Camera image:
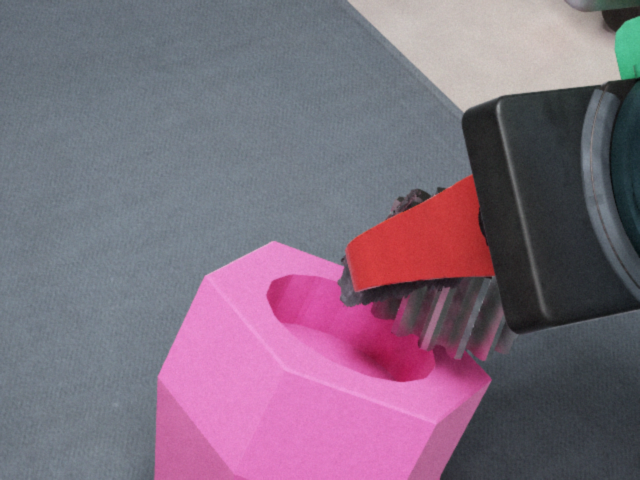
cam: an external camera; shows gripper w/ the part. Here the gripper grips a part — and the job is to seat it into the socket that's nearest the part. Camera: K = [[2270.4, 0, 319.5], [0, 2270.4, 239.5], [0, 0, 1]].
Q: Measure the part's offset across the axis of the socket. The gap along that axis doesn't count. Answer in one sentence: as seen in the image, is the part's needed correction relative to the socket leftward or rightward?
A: Its needed correction is leftward.
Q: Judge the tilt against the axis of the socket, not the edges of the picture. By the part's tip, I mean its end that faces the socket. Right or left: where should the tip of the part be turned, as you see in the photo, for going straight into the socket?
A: left
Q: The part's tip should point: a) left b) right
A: a
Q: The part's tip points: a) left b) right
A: b
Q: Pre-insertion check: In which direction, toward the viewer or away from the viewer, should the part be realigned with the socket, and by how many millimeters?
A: Toward the viewer, 14.9 mm
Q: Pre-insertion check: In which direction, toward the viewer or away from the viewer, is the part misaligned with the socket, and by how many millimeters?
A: Away from the viewer, 14.9 mm
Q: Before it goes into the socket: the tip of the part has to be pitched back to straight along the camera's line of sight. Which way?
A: Toward the lens
